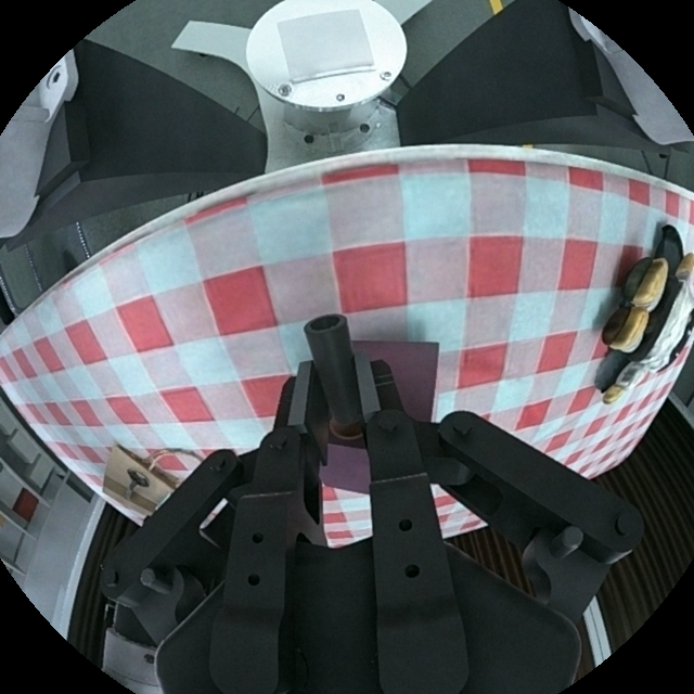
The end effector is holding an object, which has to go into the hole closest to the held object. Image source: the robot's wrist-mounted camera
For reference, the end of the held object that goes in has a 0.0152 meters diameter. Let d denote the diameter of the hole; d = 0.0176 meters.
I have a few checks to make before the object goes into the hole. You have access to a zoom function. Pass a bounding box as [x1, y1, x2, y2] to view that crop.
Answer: [240, 260, 450, 470]
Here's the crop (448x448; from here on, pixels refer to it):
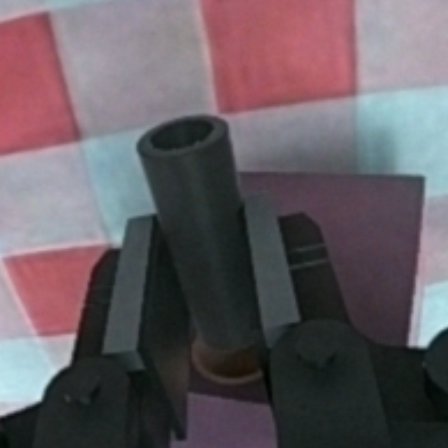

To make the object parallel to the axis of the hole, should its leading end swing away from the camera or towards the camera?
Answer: away

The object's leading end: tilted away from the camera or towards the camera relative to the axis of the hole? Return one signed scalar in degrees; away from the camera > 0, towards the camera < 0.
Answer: -4.8

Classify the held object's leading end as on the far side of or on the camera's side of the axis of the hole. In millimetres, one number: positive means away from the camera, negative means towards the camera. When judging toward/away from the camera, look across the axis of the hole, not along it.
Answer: -0.1

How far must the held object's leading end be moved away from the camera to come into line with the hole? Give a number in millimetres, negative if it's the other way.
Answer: 0.1

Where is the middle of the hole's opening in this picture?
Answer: (237, 345)

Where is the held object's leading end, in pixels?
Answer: (232, 329)

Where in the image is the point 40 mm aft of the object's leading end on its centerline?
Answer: (188, 158)

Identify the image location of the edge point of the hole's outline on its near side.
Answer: (246, 376)

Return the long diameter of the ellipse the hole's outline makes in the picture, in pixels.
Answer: 82 px

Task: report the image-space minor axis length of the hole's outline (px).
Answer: 61 px

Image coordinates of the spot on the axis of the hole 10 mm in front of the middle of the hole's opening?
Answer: (228, 314)

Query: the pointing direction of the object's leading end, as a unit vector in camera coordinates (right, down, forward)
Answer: [0.19, 0.86, 0.48]

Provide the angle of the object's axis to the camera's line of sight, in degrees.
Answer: 47.9°

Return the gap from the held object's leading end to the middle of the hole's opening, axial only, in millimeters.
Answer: 5.4 mm

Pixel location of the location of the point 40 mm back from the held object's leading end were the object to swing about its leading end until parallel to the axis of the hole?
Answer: (187, 168)

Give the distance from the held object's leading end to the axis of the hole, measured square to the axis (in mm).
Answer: 0.2 mm
